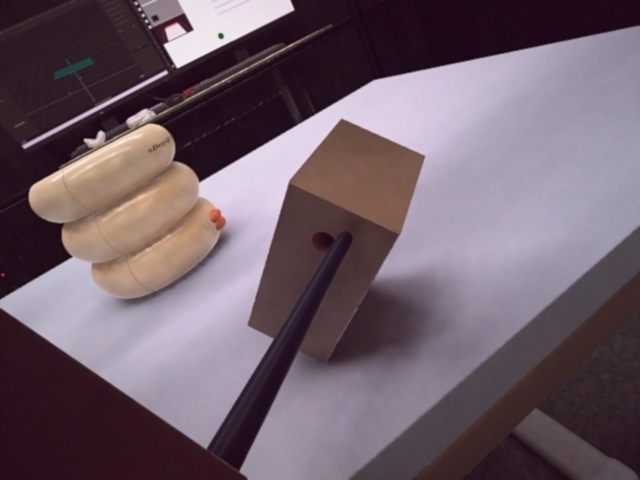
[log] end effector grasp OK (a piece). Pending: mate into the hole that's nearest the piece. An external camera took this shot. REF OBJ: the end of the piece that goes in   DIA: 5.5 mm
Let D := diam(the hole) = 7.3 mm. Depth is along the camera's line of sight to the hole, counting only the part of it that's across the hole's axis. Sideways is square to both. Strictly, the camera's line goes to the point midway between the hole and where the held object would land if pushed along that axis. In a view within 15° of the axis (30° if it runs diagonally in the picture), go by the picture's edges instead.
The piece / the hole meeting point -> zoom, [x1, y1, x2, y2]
[280, 180, 400, 300]
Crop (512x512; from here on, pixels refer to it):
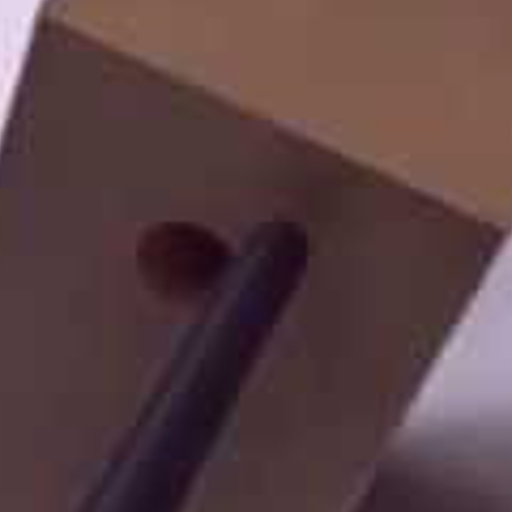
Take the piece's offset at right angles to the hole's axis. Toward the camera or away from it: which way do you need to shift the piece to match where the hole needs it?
Away
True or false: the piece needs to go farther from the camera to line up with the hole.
True
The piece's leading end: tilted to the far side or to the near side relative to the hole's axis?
Near side
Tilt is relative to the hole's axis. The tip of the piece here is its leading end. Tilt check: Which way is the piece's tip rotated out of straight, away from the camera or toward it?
The tip is rotated 5° toward the camera.
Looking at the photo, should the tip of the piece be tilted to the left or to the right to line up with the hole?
To the left.
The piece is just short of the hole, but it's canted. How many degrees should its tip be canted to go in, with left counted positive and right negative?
+2°
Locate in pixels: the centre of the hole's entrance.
(186, 264)
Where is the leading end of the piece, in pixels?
(287, 232)
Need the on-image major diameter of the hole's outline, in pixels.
108 px
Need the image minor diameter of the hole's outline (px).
81 px
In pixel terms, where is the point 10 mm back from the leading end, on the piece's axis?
(233, 331)
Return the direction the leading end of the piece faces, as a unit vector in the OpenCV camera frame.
[0.38, -0.61, 0.70]
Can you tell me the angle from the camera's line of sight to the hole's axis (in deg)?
41°
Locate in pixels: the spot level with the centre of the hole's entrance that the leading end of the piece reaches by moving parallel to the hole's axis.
(290, 225)
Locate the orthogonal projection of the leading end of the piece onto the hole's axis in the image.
(182, 271)
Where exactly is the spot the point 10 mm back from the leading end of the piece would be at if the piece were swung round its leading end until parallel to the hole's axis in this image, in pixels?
(241, 325)
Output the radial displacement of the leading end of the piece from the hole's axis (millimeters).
8.7 mm
